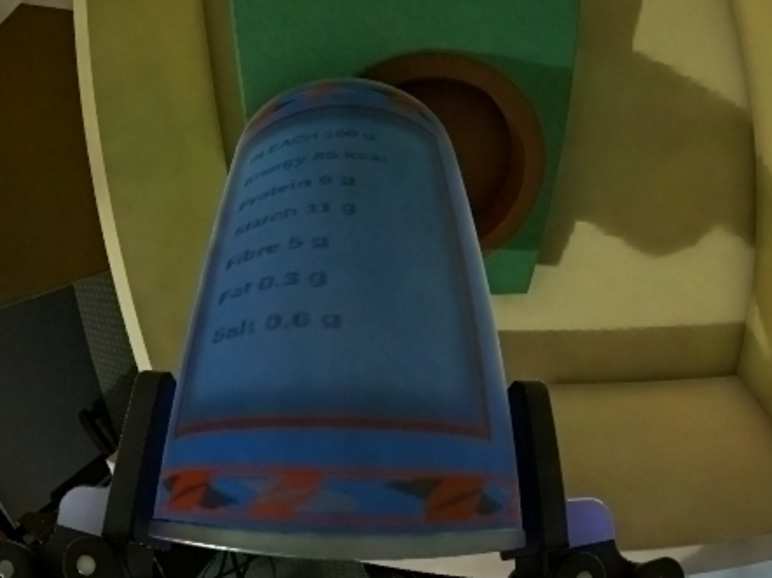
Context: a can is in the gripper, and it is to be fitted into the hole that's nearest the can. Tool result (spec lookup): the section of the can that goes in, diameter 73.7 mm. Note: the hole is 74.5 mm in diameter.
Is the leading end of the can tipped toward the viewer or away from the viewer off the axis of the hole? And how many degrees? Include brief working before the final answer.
If it were straight, the can would be seen about 24° from end-on
It's seen about 40° from end-on
Its back end leans 40 - 24 = 16° away from the viewer, so its leading end points toward the viewer
Answer: Toward, 16 degrees
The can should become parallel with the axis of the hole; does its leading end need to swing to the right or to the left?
Left
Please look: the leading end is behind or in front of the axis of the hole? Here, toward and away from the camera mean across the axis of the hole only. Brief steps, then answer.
Leading end at (345, 174), hole at (433, 174)
Gap along the axis ≈ 15.4 mm
Pushed straight in, it lands at (344, 157)
Its miss has a component of 37.1 px toward the viewer
Scale that way ≈ 2.47 px/mm
Offset = 37.1 / 2.47 = 15.0 mm
Answer: In front
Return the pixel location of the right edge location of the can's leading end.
(453, 154)
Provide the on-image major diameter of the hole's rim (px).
192 px
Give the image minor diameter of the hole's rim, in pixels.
176 px
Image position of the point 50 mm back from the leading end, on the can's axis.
(343, 299)
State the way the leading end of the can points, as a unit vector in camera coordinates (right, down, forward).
[0.05, -0.81, 0.58]
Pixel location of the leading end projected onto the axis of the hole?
(441, 192)
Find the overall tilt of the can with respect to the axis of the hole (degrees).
17 degrees
